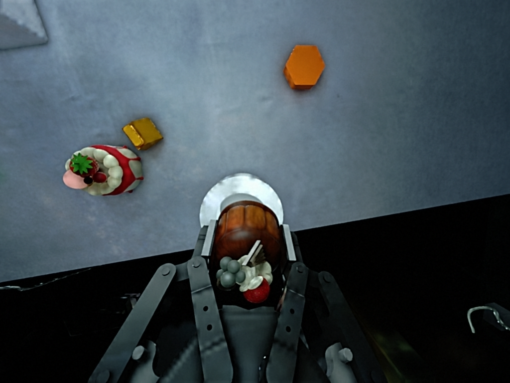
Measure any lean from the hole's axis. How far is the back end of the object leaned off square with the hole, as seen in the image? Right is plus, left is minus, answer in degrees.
-3.1°
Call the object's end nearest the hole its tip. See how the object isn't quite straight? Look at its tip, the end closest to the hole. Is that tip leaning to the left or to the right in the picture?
Right
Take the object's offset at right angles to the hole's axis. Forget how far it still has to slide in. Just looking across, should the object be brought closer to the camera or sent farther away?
farther away
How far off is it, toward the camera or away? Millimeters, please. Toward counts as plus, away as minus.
+5.5 mm
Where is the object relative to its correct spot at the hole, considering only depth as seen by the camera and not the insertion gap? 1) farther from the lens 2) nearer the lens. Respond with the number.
2
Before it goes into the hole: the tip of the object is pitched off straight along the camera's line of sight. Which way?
Toward the lens
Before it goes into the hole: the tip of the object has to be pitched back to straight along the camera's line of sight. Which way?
Away from the lens
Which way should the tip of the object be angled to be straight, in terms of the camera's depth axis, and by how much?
Away from the camera, 12.0°
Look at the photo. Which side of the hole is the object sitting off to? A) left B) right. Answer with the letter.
B
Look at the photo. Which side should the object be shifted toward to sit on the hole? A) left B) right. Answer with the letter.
A
